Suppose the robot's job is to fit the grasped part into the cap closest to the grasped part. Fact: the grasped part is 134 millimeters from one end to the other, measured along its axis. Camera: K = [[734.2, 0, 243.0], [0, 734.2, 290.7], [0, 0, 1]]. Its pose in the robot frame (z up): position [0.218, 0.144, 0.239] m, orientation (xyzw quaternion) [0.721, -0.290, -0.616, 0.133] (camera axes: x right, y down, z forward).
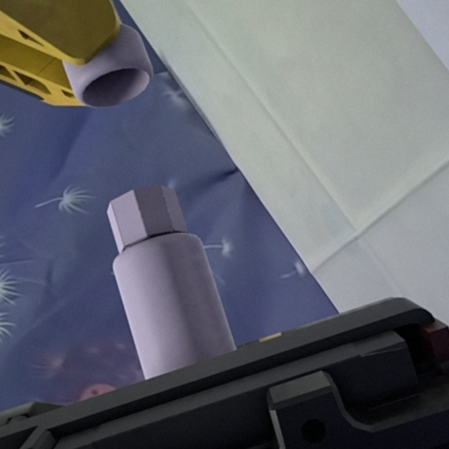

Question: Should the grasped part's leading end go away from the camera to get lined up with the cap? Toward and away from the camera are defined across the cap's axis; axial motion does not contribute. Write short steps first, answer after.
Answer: Leading end at (140, 200), cap at (116, 87)
Gap along the axis ≈ 35.0 mm
Pushed straight in, it lands at (92, 71)
Its miss has a component of 23.0 px towards the camera
Scale that way ≈ 1.94 px/mm
Offset = 23.0 / 1.94 = 11.9 mm
Answer: Yes
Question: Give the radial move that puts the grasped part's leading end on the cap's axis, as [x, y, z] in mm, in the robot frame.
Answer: [-11.4, -0.7, -5.1]
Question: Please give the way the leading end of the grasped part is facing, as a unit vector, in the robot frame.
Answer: [0.04, 0.95, -0.30]
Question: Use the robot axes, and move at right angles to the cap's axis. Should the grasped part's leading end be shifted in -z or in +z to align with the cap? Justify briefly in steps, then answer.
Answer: Move right ≈ 4.1 mm, along [0.09, -0.25, -0.96]
Move away from the camera ≈ 11.8 mm, along [-0.99, 0.03, -0.10]
z: 4.1 × -0.96 + 11.8 × -0.1 = -5.1 mm
Answer: -z
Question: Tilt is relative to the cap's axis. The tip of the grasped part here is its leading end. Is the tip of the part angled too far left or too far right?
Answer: Too far right
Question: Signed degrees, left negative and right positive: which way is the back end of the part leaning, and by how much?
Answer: -3°
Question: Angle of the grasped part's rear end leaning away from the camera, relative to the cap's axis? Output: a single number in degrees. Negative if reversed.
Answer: -1
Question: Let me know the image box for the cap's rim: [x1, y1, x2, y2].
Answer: [82, 67, 149, 106]
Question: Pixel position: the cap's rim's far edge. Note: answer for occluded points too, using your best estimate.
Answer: (121, 103)
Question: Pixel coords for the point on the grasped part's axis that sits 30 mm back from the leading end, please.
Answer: (177, 319)
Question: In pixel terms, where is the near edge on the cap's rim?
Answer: (110, 71)
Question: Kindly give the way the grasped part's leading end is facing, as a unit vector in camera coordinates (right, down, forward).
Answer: [-0.30, -0.93, 0.19]
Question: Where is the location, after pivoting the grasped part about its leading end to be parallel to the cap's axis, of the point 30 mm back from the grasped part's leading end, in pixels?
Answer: (184, 317)
